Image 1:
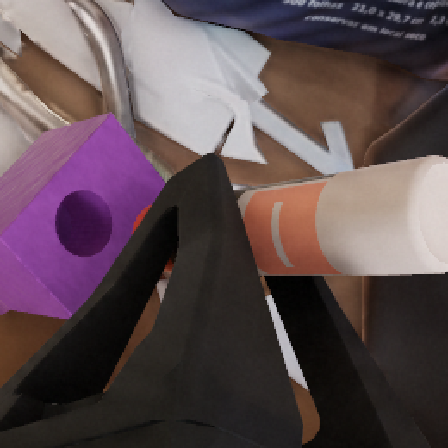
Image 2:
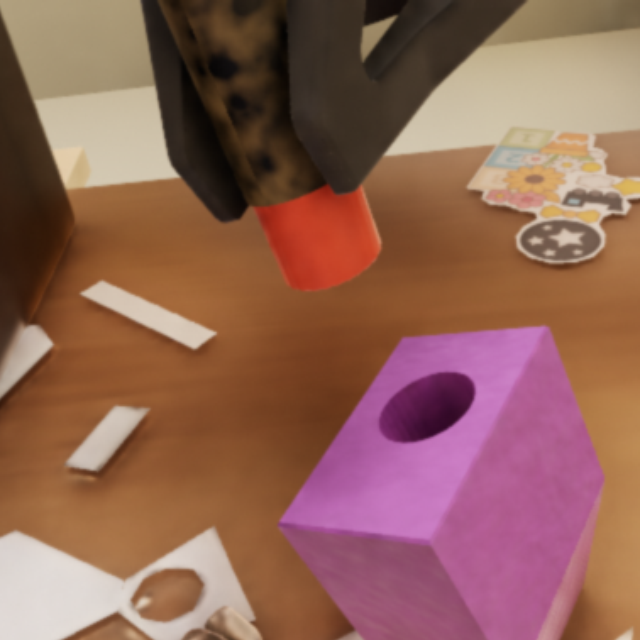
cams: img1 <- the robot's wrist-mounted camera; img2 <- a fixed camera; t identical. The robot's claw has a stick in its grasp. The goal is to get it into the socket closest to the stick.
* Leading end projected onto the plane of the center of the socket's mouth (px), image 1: (92, 239)
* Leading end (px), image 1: (160, 236)
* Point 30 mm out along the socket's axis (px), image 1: (151, 218)
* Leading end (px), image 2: (334, 265)
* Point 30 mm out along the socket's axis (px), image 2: (353, 267)
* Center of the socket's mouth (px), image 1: (84, 223)
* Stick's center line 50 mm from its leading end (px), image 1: (304, 227)
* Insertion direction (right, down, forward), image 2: [0.45, 0.68, 0.58]
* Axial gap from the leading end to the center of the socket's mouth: 30.1 mm
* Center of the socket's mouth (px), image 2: (425, 406)
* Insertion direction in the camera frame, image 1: [-0.64, 0.19, 0.74]
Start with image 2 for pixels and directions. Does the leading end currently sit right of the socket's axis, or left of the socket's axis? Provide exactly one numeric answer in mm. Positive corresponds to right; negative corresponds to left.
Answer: -2.6
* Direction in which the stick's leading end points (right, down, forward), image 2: [0.35, 0.73, 0.59]
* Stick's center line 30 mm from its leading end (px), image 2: (260, 78)
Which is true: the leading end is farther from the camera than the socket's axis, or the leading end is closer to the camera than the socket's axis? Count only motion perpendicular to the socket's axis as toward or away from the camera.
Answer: Farther
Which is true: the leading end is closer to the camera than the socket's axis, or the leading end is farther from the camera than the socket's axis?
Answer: Farther
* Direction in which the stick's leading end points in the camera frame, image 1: [-0.55, 0.21, 0.81]
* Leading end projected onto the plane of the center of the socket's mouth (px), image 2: (407, 401)
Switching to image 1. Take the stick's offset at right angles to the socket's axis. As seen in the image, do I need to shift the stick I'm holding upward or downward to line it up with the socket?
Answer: upward
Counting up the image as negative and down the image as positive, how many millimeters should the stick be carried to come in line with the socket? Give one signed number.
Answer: -4.6 mm
